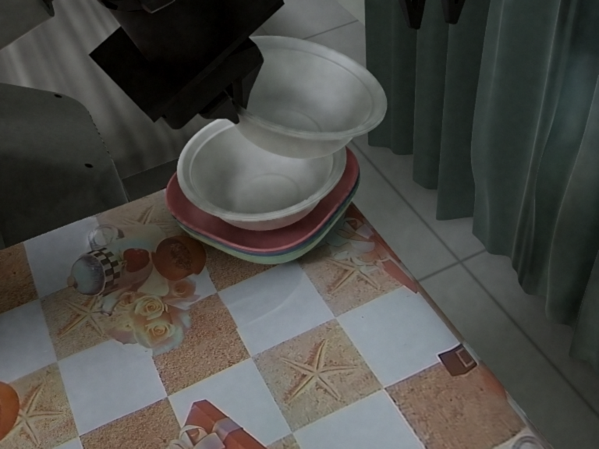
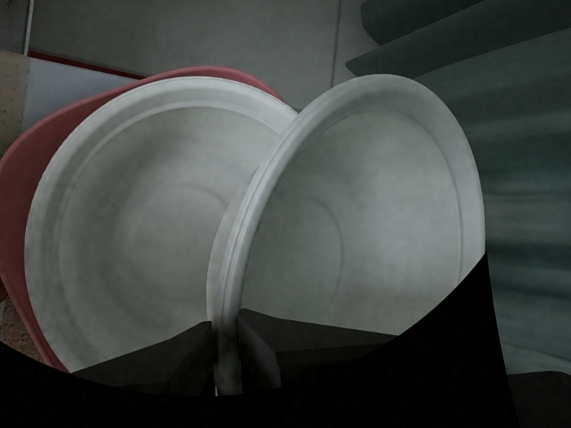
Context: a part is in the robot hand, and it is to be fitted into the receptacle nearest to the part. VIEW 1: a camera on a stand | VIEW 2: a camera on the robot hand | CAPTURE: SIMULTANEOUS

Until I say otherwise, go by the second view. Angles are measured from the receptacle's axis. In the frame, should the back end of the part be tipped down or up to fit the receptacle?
up
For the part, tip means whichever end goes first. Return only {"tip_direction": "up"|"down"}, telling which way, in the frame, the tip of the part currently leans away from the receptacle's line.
{"tip_direction": "up"}
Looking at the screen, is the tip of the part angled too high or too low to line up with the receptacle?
Too high
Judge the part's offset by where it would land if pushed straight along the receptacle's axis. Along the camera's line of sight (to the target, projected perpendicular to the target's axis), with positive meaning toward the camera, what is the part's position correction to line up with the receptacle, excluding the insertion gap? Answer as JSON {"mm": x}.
{"mm": 24}
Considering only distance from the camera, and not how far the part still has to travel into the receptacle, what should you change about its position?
Move it closer to the camera
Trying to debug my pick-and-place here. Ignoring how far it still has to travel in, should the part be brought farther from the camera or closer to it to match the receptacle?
Closer
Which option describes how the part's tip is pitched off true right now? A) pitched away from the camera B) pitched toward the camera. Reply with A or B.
B
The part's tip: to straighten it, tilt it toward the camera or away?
Away, by 18°.
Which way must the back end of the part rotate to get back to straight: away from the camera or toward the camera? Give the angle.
Toward the camera, 18°
